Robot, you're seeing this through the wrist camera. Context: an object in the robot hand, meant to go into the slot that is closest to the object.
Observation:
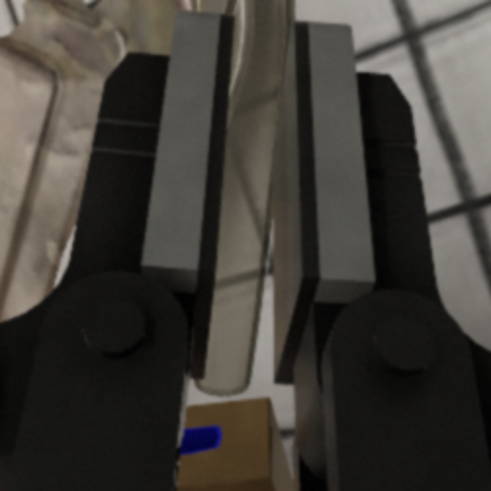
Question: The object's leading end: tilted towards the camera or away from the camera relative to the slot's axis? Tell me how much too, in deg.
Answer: 8° away

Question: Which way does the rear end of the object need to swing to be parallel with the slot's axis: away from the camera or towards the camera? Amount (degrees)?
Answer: 8° away

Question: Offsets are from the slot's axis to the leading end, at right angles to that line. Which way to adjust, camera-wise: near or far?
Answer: Near.

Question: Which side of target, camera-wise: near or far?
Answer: Far.

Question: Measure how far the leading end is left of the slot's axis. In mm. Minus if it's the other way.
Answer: -9.6

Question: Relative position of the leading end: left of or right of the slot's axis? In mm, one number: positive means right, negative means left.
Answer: 9.6

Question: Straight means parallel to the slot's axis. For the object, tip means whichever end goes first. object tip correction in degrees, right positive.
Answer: 13

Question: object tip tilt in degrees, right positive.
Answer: -13

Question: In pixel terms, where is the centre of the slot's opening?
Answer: (180, 442)

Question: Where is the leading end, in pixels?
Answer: (220, 395)

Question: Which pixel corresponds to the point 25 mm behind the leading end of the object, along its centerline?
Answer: (229, 307)

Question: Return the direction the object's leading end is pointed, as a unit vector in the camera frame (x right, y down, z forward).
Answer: [-0.08, 0.72, 0.69]

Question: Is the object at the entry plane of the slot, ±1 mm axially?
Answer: yes

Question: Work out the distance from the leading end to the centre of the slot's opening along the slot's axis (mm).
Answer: 0.7

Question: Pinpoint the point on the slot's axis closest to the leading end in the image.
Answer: (179, 439)

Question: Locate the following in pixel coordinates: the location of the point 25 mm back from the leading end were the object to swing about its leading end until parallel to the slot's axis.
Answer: (189, 303)

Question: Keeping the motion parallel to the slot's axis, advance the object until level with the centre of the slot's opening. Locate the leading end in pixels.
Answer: (221, 398)
